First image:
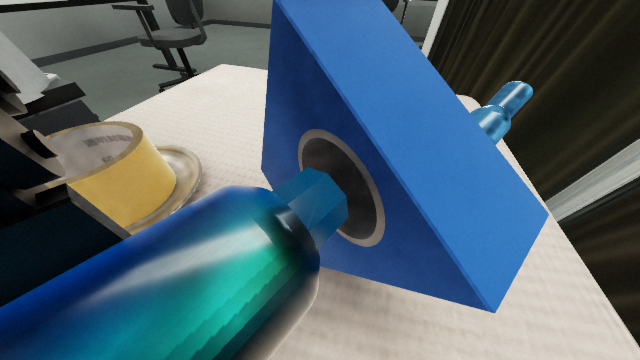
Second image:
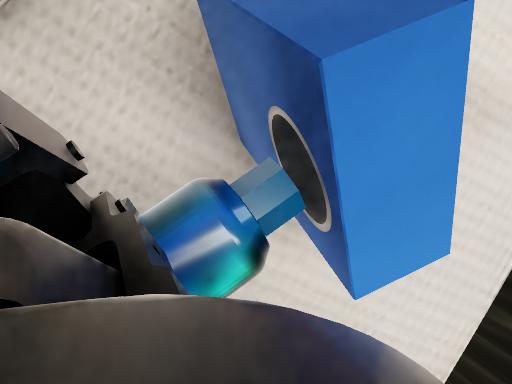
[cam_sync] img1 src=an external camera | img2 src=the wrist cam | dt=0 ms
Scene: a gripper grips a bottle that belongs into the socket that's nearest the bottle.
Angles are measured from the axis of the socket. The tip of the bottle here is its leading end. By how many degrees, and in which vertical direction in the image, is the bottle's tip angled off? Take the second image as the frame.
11° up

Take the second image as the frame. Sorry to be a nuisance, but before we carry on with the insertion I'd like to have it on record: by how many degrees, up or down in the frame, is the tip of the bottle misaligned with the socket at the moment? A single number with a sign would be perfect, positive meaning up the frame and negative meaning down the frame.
+11°

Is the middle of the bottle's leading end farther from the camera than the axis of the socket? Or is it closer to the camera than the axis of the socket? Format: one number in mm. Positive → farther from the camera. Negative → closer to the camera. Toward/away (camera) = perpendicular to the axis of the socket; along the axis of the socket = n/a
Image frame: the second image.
-3.6

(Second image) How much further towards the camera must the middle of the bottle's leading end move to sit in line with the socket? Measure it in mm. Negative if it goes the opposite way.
-3.6

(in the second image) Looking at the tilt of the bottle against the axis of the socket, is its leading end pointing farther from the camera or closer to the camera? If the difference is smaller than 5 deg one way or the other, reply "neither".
neither

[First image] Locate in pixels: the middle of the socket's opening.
[332, 190]

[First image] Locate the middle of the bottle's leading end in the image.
[322, 195]

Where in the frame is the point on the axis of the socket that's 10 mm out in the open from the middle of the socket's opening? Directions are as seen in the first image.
[311, 203]

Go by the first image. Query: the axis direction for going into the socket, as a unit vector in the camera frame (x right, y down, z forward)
[0.79, -0.43, 0.43]

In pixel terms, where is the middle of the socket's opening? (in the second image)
[297, 170]

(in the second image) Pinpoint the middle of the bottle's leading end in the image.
[286, 184]

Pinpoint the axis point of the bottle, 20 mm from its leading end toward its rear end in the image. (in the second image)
[240, 216]

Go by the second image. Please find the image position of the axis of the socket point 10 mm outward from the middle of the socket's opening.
[272, 180]

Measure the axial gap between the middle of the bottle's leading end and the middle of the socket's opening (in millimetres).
6.8

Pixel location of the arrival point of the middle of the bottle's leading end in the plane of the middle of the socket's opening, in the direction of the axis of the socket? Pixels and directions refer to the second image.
[303, 176]

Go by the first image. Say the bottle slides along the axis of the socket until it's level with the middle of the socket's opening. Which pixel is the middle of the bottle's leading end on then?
[337, 187]
